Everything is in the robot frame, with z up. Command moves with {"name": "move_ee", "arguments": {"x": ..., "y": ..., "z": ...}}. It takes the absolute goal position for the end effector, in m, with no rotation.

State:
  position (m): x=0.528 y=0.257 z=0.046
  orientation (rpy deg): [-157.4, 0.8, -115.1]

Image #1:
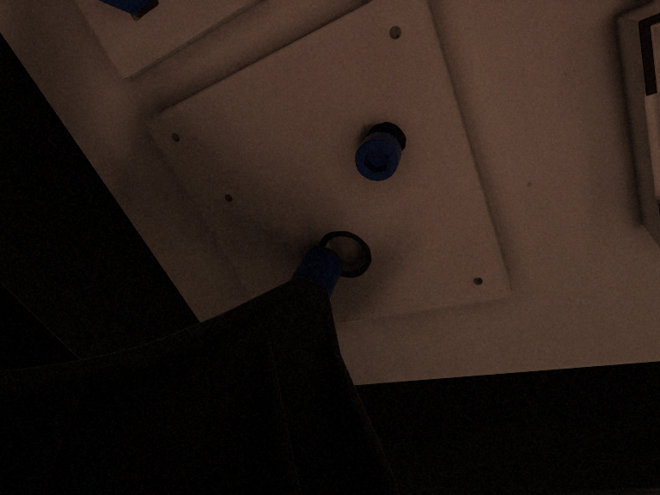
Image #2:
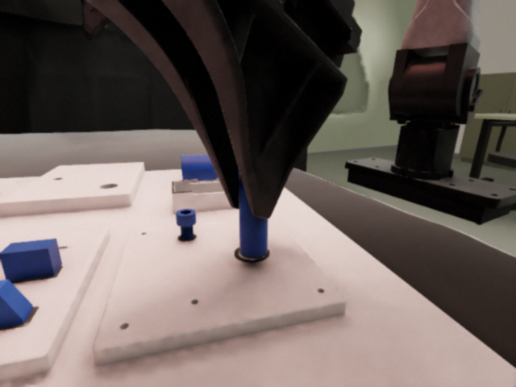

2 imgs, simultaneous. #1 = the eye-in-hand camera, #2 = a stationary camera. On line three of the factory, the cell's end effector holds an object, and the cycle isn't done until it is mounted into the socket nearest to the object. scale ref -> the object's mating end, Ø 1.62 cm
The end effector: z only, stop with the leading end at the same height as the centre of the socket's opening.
{"name": "move_ee", "arguments": {"x": 0.528, "y": 0.257, "z": 0.041}}
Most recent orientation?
[-157.4, 0.8, -115.1]
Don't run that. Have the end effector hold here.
{"name": "move_ee", "arguments": {"x": 0.528, "y": 0.257, "z": 0.046}}
